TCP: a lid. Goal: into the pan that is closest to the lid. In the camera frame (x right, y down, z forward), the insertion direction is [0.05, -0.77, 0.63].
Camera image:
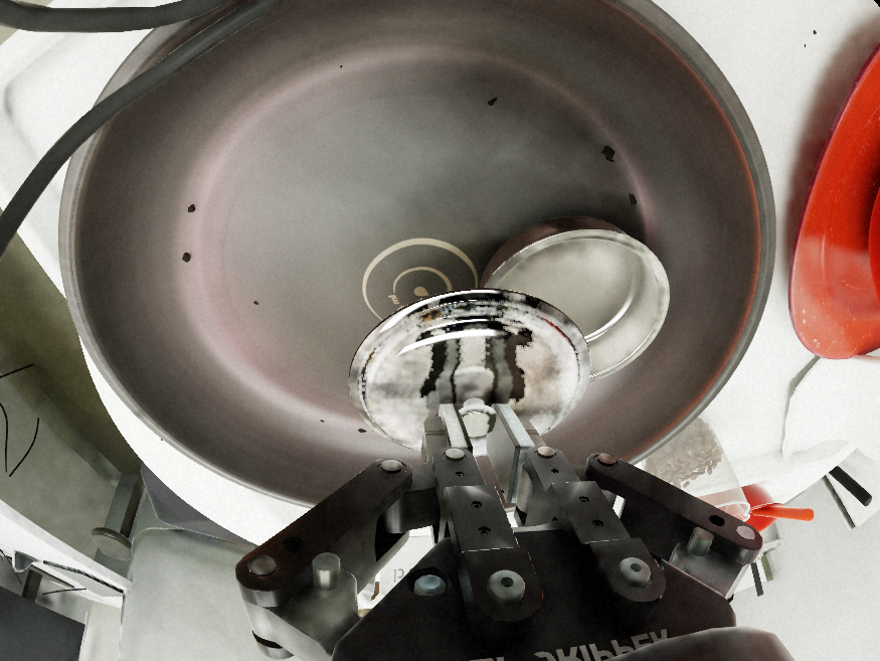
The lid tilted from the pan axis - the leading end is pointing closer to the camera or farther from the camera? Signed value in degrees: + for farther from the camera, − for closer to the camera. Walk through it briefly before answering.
Leading end at (471, 387)
10 mm back along its center line: (474, 407)
If it were straight, that would be at (473, 407)
The difference has a component of 0.6 px closer to the camera
At about 1.55 px/mm, that's 0.6 / 1.55 = 0.4 mm
Its back end leans asin(0.4 / 10) = 2° that way, so its leading end points farther from the camera
Answer: +2
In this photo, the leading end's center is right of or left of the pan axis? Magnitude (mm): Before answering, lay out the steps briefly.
Leading end at (471, 387), pan at (423, 378)
Gap along the axis ≈ 6.0 mm
Pushed straight in, it lands at (470, 376)
Its miss has a component of 47.0 px right
Scale that way ≈ 2.46 px/mm
Offset = 47.0 / 2.46 = 19.1 mm
Answer: right, 19.1 mm
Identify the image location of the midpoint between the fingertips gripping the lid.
(470, 427)
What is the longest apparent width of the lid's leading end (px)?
242 px
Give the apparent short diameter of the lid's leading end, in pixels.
165 px
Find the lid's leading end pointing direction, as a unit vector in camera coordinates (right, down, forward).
[0.05, -0.75, 0.66]
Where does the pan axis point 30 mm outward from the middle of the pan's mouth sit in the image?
(424, 441)
